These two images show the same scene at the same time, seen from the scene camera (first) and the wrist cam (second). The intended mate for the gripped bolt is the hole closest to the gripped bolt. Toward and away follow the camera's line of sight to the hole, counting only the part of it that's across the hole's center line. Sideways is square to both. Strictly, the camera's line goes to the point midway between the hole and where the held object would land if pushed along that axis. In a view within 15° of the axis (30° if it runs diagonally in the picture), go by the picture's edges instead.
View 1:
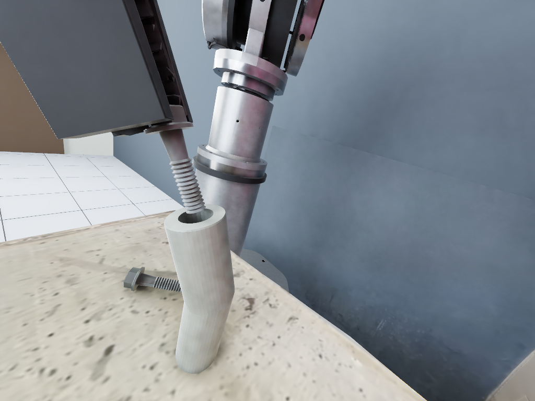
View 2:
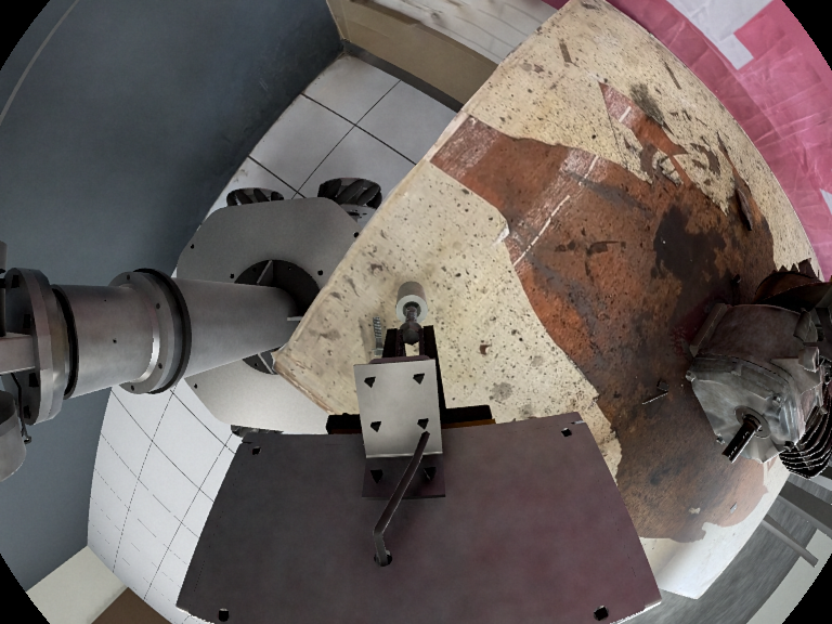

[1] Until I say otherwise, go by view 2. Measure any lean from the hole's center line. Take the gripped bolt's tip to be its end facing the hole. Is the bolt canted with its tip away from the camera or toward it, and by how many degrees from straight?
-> Tip toward the camera, 7.8°
